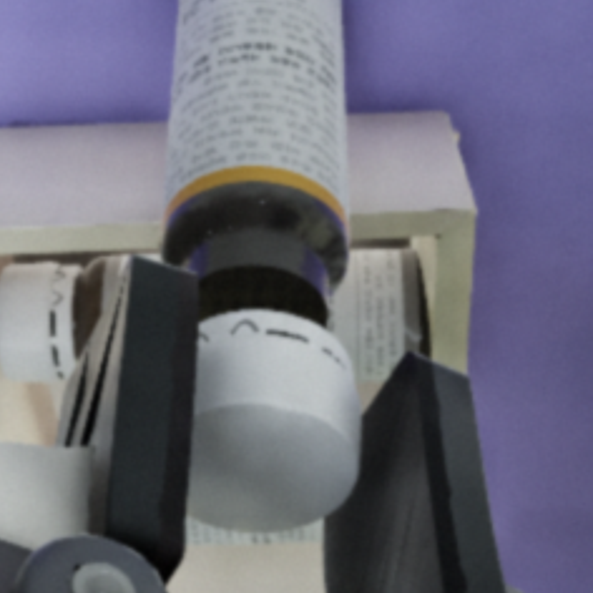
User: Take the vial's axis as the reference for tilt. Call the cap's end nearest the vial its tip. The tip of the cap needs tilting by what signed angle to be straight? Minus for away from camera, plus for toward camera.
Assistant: +4°
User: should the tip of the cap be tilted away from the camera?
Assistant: no
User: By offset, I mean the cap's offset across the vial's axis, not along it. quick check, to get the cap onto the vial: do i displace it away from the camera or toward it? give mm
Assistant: away from the camera, 9.7 mm
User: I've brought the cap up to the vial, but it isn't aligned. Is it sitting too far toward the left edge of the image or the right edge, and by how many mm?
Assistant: The right edge, 0.7 mm
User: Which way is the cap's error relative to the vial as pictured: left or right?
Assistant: Right
